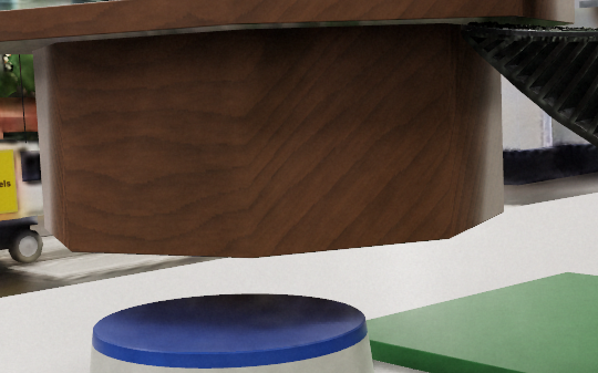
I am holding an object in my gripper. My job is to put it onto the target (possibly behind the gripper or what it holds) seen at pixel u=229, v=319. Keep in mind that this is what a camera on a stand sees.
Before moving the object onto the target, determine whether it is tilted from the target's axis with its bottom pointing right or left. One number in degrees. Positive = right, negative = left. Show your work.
Bottom at (270, 221)
50 mm back along its center line: (261, 14)
If it were straight, that would be at (263, 14)
The difference has a component of 2.2 px left
At about 4.18 px/mm, that's 2.2 / 4.18 = 0.5 mm
Its upper end leans asin(0.5 / 50) = 1° that way, so its bottom points right
Answer: 1

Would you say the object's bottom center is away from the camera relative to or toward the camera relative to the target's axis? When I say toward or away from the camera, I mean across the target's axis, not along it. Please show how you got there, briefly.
Bottom at (270, 221), target at (229, 319)
Gap along the axis ≈ 17.3 mm
Pushed straight on, it lands at (273, 290)
Its miss has a component of 26.7 px away from the camera
Scale that way ≈ 0.86 px/mm
Offset = 26.7 / 0.86 = 31.0 mm
Answer: away
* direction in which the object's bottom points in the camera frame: [0.05, 0.99, 0.11]
